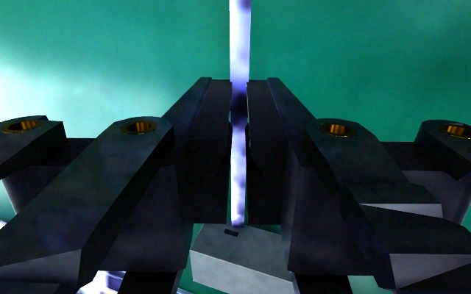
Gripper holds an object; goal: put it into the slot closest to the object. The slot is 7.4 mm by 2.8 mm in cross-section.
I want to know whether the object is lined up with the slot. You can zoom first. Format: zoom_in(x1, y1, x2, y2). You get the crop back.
zoom_in(170, 160, 270, 260)
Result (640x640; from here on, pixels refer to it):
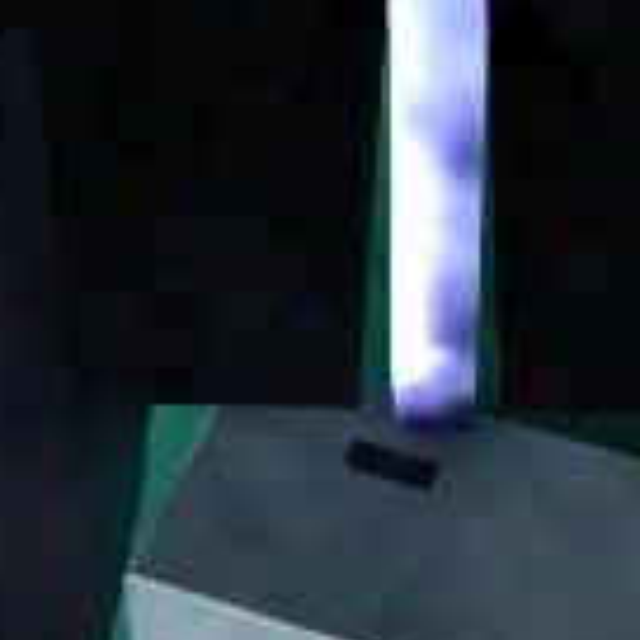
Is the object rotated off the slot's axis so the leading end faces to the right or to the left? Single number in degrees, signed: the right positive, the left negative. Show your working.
Leading end at (434, 423)
30 mm back along its center line: (437, 160)
If it were straight, that would be at (447, 161)
The difference has a component of 9.8 px to the left
At about 13.68 px/mm, that's 9.8 / 13.68 = 0.7 mm
Its tail end leans asin(0.7 / 30) = 1° that way, so its leading end points to the right
Answer: 1
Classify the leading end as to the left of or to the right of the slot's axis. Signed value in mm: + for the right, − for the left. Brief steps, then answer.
Leading end at (434, 423), slot at (391, 464)
Gap along the axis ≈ 0.6 mm
Pushed straight in, it lands at (434, 427)
Its miss has a component of 40.8 px to the right
Scale that way ≈ 12.16 px/mm
Offset = 40.8 / 12.16 = 3.4 mm
Answer: 3.4
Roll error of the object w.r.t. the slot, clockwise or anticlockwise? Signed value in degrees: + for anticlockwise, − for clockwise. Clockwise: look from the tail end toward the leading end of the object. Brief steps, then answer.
Across its leading end, its midline runs from (394, 421) to (474, 424)
Matched to the slot, that would run from (396, 412) to (472, 433)
So it's rolled about 16° anticlockwise
Answer: 16
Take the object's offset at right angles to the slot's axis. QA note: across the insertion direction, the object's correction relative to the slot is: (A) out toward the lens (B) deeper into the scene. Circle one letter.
A
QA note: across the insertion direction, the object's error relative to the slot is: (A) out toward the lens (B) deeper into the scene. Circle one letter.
B
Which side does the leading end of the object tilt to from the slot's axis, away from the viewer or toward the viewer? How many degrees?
0°
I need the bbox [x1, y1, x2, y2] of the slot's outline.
[343, 438, 440, 491]
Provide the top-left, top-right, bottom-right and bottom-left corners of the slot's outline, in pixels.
(354, 438), (440, 463), (429, 491), (343, 465)
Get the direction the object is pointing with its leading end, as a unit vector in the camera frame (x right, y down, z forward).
[0.00, 0.80, 0.59]
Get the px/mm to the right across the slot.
12.3
